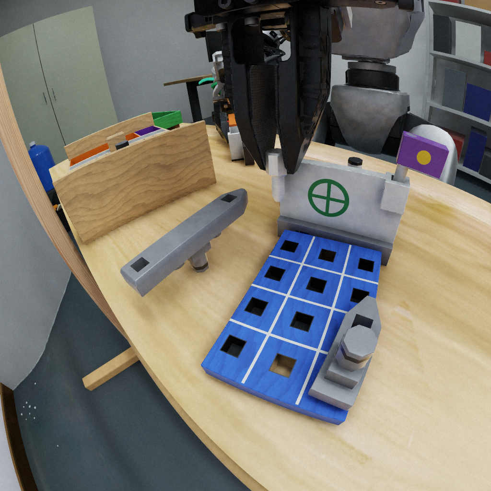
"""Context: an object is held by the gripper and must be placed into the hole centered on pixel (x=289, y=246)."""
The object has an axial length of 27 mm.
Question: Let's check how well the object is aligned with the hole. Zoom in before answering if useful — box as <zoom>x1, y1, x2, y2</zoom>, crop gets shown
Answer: <zoom>200, 120, 350, 270</zoom>
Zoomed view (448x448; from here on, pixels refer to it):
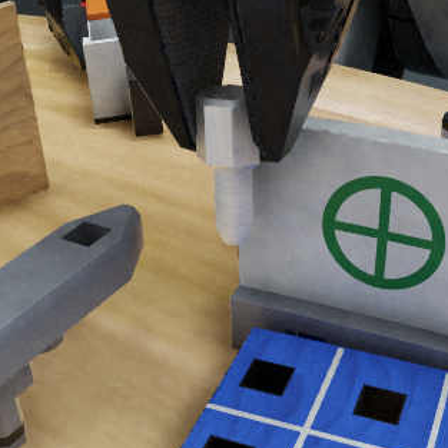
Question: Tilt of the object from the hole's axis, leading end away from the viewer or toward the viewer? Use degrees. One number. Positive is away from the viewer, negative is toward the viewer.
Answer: -4
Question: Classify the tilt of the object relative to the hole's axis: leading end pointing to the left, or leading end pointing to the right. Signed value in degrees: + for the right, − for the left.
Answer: -1
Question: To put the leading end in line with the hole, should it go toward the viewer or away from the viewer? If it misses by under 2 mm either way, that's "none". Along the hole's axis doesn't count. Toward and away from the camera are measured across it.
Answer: Toward
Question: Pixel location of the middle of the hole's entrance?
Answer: x=267, y=377
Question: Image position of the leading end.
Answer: x=234, y=240
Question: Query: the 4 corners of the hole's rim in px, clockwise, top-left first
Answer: x=255, y=359, x=293, y=368, x=280, y=395, x=240, y=385
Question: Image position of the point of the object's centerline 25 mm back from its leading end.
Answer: x=230, y=103
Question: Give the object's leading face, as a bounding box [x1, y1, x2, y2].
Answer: [219, 234, 249, 247]
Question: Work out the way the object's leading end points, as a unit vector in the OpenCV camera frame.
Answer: [0.08, 0.80, 0.59]
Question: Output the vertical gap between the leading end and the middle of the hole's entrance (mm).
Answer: 25.9 mm
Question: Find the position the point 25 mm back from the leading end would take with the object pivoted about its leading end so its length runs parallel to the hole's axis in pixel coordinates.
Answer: x=227, y=107
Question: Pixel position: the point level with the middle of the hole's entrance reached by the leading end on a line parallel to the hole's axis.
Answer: x=238, y=354
